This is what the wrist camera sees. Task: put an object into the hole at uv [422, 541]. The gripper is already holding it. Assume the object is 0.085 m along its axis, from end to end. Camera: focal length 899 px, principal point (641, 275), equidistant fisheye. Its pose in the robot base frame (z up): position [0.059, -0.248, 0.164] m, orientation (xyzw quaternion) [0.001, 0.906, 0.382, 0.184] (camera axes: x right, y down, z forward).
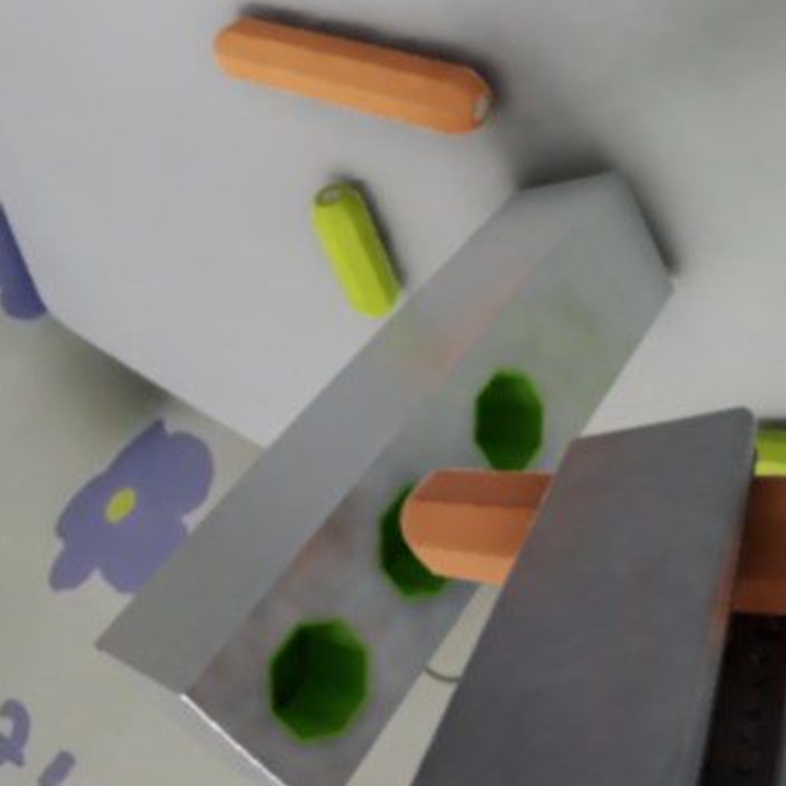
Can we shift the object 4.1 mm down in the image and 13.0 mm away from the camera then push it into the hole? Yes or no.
Yes. It's already straight, so go ahead.
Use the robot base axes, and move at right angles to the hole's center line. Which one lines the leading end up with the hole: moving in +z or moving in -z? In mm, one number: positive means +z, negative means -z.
-2.6
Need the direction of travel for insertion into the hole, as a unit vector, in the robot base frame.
[0.94, 0.33, 0.00]
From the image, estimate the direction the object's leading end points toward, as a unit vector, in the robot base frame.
[0.94, 0.34, 0.00]
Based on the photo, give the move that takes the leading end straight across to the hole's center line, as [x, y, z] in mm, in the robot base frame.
[-4.4, 12.6, -2.6]
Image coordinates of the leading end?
(424, 518)
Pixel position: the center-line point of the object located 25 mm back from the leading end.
(538, 529)
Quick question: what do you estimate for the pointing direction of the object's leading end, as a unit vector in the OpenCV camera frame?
[-0.83, 0.11, 0.55]
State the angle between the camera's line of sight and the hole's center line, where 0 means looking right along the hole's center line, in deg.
43
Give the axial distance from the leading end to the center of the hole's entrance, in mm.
13.9
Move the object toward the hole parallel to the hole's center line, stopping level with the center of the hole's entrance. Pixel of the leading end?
(371, 512)
